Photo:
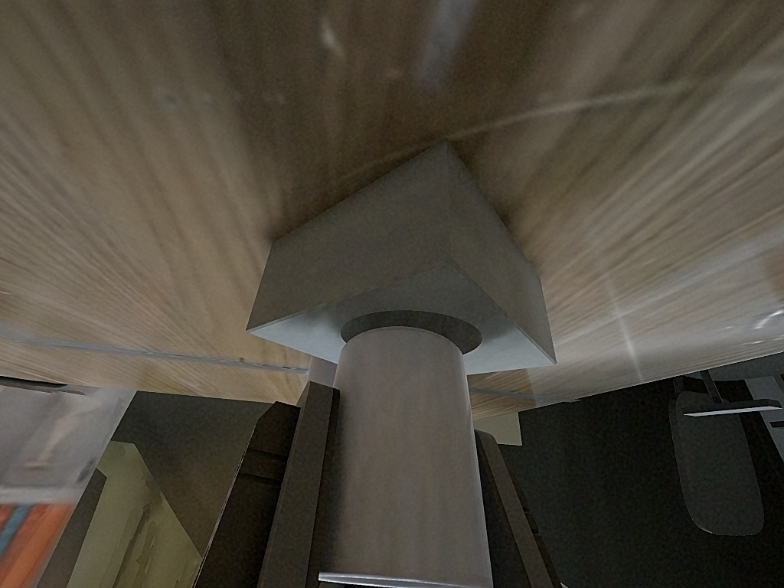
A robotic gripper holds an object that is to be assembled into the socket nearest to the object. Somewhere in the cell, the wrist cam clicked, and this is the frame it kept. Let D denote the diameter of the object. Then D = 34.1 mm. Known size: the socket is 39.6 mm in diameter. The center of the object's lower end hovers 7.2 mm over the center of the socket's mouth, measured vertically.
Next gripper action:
Swing the object's rear end 16° further from the camera, pivoting on its leading end. Shift the object 0.22 cm to the right. Then push it straight in.

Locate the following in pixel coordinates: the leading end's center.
[401, 364]

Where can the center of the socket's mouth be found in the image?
[410, 340]

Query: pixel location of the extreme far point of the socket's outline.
[408, 360]

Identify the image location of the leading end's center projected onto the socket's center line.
[409, 365]

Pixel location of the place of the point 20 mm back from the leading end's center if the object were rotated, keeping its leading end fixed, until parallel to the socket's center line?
[397, 446]

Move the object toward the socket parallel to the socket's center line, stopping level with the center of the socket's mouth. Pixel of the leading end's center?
[402, 339]

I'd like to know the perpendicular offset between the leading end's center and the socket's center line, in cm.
0.22
